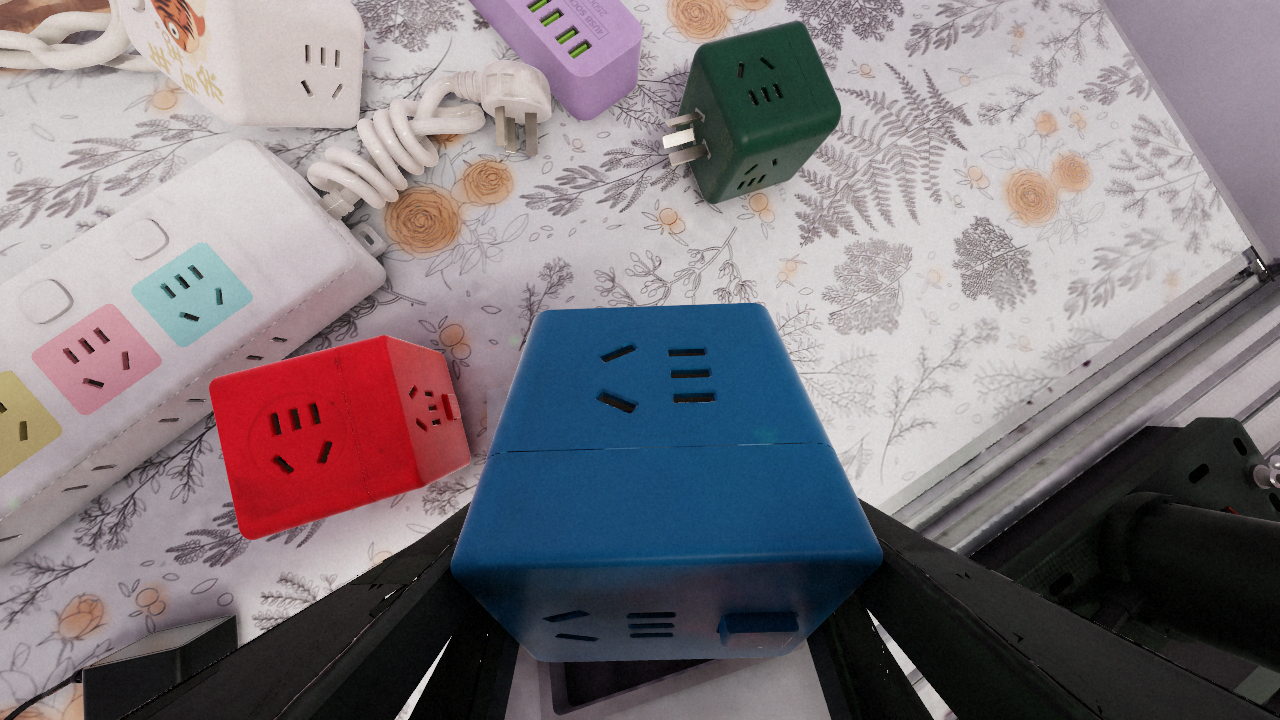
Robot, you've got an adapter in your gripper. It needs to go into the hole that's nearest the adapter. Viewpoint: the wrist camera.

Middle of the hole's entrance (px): [645, 545]
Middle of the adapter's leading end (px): [656, 533]
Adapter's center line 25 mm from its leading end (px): [656, 488]
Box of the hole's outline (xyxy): [533, 430, 792, 717]
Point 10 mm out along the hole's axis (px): [644, 538]

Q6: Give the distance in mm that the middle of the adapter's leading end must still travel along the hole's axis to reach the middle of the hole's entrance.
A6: Hard to tell when looking along the axis: about 0 to 13 mm. A side view would settle it.
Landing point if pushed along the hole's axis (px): [657, 541]
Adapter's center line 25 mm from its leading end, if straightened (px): [655, 507]
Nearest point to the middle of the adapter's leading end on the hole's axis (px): [644, 538]

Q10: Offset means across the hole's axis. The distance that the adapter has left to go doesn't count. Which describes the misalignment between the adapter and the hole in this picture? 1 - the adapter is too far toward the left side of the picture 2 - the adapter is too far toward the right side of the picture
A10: 2

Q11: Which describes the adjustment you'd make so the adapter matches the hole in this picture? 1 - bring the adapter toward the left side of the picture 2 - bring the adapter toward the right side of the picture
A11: 1

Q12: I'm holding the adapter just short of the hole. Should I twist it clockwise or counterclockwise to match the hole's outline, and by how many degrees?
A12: Counterclockwise, 13 degrees.

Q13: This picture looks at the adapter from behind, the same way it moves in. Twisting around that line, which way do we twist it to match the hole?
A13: Counterclockwise.

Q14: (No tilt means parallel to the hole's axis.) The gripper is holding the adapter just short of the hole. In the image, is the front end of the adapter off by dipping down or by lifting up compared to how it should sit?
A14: down

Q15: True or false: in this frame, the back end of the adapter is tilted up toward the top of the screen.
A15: True

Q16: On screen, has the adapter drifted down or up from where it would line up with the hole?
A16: Up

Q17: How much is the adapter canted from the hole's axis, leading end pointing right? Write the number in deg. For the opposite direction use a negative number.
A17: -1
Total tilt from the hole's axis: 10 degrees
